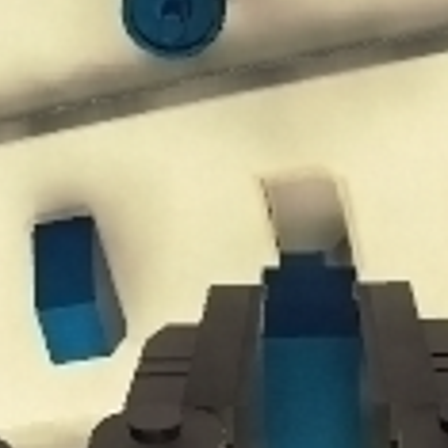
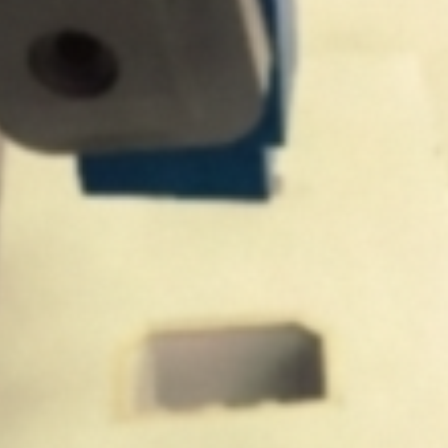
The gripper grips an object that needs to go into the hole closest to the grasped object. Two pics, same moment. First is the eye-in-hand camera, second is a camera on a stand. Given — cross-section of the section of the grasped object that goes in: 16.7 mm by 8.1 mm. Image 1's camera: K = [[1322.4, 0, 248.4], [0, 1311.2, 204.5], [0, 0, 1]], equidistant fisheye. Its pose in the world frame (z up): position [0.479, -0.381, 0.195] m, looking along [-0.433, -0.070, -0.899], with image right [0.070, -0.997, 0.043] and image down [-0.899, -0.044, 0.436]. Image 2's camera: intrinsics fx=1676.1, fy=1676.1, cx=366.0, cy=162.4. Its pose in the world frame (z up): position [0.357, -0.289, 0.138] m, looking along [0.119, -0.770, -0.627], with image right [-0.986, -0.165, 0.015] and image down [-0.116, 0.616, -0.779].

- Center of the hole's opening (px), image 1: (310, 230)
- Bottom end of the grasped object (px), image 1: (310, 306)
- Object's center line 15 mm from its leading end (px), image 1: (312, 365)
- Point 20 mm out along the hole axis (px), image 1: (323, 295)
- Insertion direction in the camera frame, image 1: [-0.04, -0.44, 0.90]
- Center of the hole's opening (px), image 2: (224, 365)
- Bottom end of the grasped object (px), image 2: (181, 168)
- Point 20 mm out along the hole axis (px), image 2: (216, 214)
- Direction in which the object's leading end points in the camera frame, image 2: [0.01, 0.73, 0.68]
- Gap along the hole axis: 27.2 mm
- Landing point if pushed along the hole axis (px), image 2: (196, 380)
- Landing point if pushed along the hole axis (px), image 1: (295, 216)
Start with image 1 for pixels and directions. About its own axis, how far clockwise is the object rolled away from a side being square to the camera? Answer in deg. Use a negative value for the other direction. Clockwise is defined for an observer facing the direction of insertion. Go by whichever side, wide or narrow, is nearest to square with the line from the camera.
0.4
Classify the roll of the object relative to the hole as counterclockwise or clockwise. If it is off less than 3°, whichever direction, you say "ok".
Clockwise
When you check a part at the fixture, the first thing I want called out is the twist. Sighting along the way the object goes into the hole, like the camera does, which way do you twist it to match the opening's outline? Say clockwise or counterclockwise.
counterclockwise
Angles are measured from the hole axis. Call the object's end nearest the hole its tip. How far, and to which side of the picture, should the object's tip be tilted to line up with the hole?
3.9° to the left
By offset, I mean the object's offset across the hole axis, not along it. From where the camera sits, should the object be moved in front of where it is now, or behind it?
behind
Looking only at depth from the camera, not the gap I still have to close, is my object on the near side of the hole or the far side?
It's on the near side.
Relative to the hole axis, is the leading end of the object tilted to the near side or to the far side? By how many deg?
1.6° to the far side
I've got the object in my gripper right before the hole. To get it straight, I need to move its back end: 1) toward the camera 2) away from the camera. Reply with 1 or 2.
2
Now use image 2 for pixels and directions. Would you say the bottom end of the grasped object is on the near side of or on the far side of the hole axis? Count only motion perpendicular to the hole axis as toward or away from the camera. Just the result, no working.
Near side
